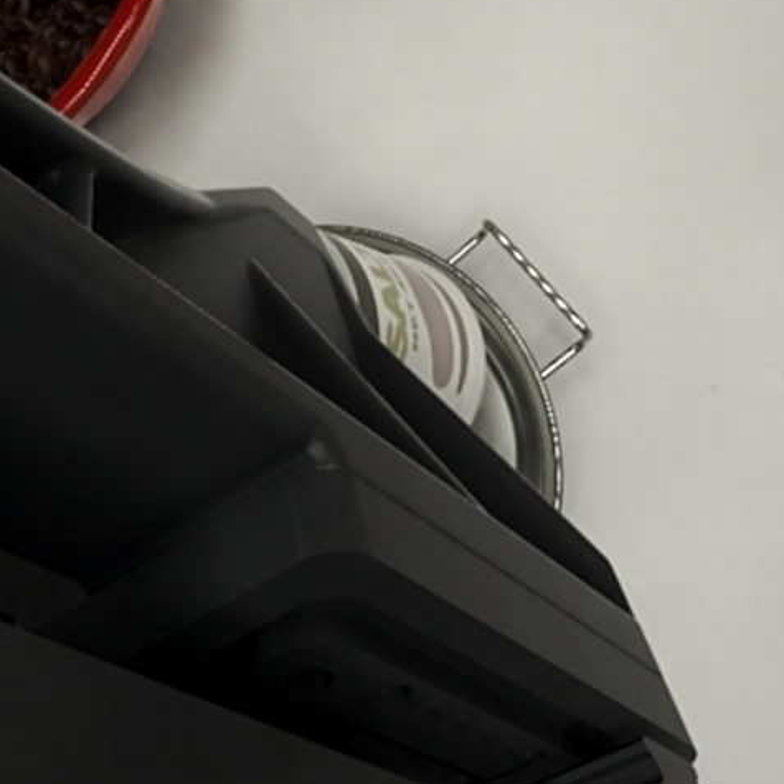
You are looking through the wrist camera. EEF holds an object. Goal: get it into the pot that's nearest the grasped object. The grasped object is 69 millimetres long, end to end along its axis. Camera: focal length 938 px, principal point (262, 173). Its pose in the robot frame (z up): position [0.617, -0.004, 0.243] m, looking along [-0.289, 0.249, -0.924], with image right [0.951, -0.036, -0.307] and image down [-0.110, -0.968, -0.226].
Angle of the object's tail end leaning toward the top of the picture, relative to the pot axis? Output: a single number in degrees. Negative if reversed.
+6
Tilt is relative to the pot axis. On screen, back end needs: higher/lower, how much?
Lower, 6°
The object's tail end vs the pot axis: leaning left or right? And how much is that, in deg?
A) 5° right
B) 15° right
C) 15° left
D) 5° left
C
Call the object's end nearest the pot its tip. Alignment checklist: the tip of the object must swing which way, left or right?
left
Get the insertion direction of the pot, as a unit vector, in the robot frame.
[0.00, 0.00, -1.00]
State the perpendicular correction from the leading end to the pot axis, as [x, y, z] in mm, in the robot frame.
[-16.2, -17.7, 0.0]
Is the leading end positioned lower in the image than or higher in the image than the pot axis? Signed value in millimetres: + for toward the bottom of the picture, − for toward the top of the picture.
-18.3
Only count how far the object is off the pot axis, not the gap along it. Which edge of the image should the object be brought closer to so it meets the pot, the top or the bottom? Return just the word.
bottom
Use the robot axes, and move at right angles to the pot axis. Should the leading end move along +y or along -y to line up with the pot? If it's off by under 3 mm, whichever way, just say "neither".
-y
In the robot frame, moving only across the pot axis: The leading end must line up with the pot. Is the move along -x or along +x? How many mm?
-x, 16.2 mm
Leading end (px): (379, 365)
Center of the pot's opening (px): (316, 456)
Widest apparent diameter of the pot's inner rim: 478 px
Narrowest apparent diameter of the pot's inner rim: 437 px
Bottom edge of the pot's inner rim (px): (319, 708)
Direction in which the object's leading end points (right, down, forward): [0.55, 0.29, 0.79]
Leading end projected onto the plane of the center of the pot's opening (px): (386, 366)
